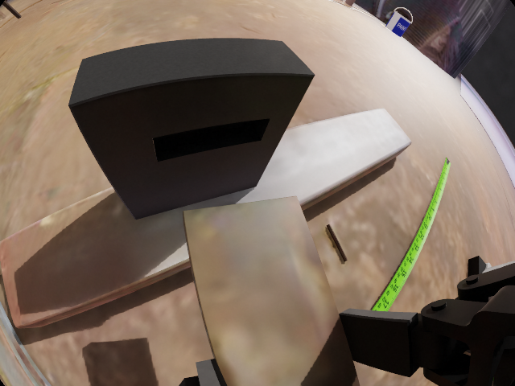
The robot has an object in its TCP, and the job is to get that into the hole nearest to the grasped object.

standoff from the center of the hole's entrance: 35 mm
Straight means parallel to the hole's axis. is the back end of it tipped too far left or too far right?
left
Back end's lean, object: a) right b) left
b
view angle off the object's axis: 67°
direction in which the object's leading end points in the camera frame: [-0.28, -0.86, 0.43]
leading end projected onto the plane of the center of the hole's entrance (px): [216, 146]
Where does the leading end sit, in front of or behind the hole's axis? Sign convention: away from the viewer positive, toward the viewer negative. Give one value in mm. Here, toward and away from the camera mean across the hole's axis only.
7
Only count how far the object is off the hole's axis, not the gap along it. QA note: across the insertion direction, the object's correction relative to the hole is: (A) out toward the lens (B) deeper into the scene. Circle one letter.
A
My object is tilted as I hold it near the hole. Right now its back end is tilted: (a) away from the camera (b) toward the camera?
b
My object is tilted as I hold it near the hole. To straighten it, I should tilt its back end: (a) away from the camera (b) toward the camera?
a
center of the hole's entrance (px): [213, 138]
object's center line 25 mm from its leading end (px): [257, 265]
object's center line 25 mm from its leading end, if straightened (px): [264, 263]
